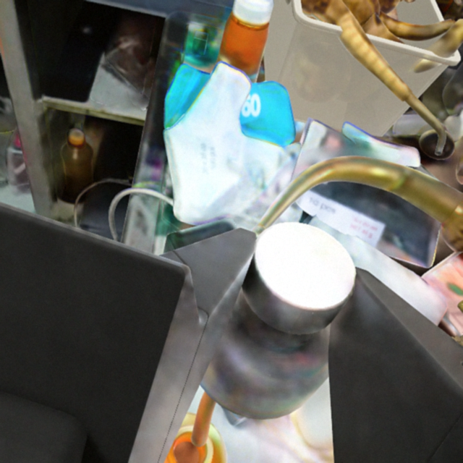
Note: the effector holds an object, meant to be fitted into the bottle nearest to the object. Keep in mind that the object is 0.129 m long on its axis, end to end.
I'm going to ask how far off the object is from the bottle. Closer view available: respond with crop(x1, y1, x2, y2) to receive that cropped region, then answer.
crop(140, 363, 240, 463)
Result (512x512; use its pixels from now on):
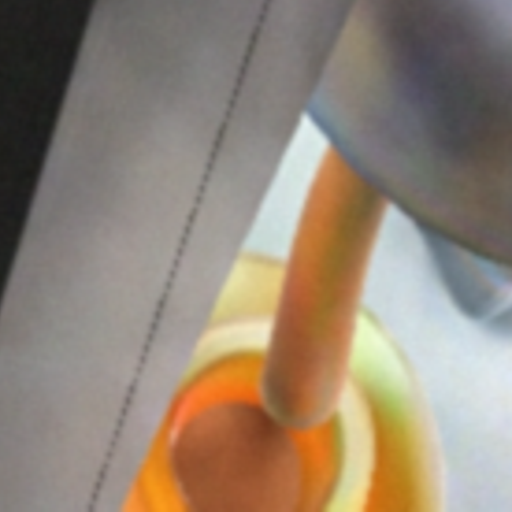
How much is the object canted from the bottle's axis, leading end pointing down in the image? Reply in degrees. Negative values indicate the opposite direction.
+4
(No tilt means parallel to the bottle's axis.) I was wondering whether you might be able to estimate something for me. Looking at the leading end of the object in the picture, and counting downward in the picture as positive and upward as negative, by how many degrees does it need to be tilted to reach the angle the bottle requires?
-4°
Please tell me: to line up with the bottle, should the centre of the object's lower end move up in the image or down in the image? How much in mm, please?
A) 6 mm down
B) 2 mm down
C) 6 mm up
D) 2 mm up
B
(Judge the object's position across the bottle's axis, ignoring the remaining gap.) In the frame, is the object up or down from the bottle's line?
It's up from the line in the frame.
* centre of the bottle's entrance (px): (257, 443)
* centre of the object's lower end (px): (298, 388)
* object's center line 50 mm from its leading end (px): (423, 164)
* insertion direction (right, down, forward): [-0.21, 0.57, 0.79]
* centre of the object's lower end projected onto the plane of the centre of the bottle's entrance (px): (277, 418)
